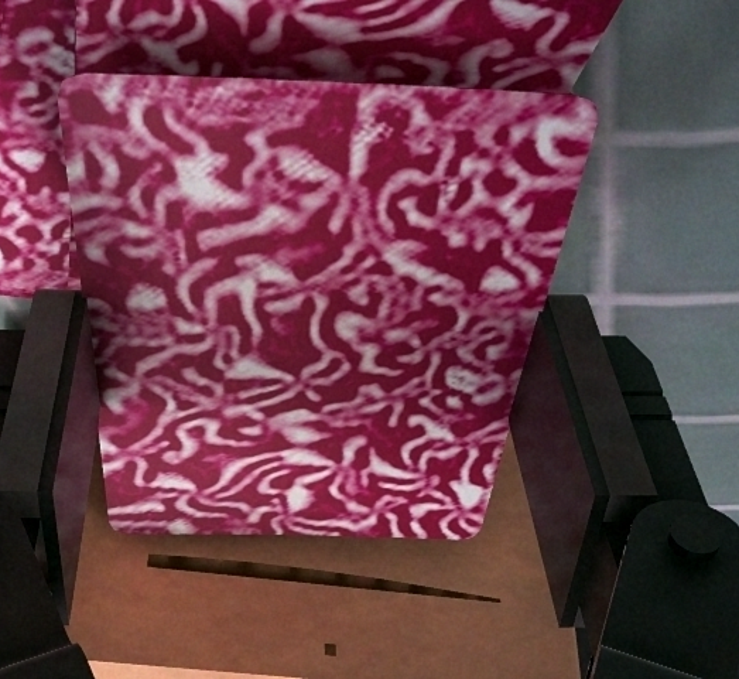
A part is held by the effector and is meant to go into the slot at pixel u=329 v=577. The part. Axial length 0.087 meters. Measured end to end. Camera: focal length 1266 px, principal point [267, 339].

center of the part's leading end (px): [294, 535]
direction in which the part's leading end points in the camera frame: [-0.02, 0.65, 0.76]
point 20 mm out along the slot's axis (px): [369, 532]
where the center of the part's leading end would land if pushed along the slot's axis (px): [284, 549]
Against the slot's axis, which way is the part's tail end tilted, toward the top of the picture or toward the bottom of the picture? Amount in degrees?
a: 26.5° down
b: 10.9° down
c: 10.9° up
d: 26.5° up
c
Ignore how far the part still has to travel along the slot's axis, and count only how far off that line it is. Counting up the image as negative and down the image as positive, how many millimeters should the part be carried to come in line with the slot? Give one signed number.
+4 mm
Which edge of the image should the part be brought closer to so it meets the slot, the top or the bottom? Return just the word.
bottom
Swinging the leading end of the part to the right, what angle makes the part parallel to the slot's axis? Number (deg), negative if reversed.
-12.9
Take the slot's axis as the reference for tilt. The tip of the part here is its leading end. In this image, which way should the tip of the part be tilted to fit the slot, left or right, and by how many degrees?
Left, 12.9 degrees
